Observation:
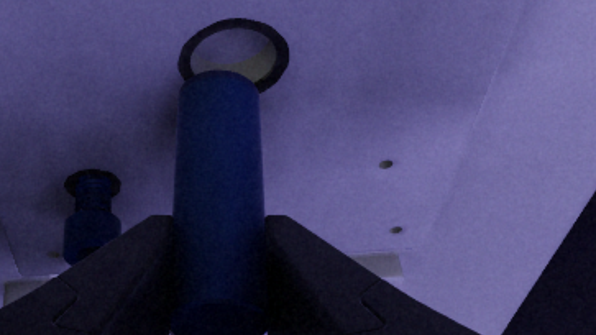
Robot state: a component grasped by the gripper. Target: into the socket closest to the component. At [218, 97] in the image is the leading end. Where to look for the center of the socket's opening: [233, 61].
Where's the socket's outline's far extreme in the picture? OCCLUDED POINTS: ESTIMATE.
[237, 91]
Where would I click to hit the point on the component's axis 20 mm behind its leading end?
[218, 177]
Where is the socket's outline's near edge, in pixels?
[229, 28]
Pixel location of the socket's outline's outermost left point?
[190, 67]
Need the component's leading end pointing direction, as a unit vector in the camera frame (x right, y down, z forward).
[0.02, -0.76, 0.65]
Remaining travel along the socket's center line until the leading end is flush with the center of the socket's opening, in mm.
4.7 mm
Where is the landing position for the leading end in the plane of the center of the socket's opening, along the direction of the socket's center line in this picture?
[216, 80]
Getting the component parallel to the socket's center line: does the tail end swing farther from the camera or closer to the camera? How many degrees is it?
1° farther
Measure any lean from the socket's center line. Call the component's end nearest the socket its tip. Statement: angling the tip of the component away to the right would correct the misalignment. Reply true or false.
false
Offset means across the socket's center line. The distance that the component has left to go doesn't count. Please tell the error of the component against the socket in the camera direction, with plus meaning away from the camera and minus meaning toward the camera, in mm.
+4.7 mm
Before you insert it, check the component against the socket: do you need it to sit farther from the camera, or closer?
Closer
